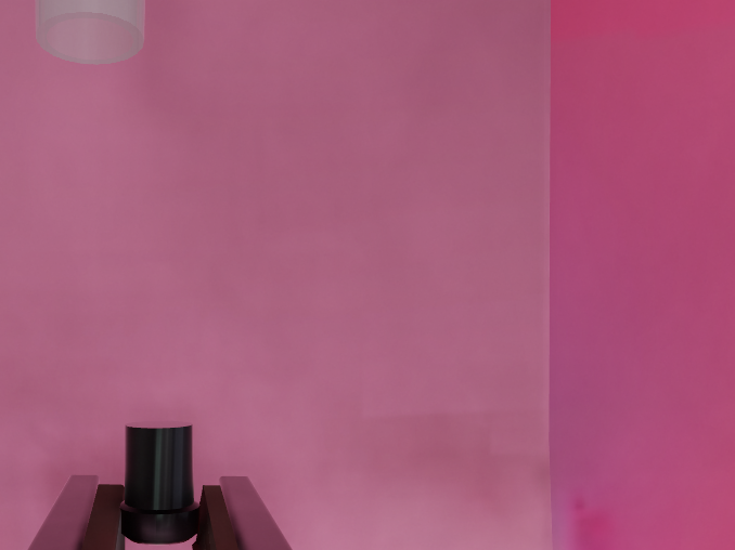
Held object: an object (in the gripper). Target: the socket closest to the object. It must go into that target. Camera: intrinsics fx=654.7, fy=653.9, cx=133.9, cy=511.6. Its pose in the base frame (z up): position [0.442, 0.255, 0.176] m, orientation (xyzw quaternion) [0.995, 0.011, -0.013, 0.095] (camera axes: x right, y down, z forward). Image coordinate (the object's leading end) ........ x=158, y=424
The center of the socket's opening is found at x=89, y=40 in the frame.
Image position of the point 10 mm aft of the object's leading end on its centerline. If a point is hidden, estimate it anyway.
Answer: x=159, y=518

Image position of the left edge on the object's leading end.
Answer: x=124, y=424

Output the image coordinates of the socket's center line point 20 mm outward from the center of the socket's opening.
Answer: x=89, y=278

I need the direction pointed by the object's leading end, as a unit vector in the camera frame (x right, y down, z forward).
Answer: [-0.02, -0.97, -0.24]

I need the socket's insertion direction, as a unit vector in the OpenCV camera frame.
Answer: [0.02, -0.98, -0.22]

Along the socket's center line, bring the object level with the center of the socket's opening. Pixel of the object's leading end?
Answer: x=168, y=52

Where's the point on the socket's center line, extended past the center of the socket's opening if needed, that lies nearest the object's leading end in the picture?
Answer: x=88, y=424

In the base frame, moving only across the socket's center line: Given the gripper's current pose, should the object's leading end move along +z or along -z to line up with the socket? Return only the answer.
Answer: +z

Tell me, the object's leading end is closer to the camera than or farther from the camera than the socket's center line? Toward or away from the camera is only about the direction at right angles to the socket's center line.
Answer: Farther

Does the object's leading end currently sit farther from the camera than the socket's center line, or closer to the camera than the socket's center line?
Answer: Farther

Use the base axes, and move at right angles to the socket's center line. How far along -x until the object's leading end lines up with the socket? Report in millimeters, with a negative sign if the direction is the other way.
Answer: 7

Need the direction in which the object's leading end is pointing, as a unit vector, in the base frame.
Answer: [-0.03, 1.00, 0.05]

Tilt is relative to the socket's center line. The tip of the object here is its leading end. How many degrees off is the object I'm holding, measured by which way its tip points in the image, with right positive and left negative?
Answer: -2°

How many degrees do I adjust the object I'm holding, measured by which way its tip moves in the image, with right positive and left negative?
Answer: 2°

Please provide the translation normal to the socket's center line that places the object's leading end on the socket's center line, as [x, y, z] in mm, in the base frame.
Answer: [-7.0, -0.1, 2.2]

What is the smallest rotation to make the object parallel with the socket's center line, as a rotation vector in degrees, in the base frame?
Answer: [-1, 0, -2]

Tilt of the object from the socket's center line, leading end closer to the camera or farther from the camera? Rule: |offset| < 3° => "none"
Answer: none

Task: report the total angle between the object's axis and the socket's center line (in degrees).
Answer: 2
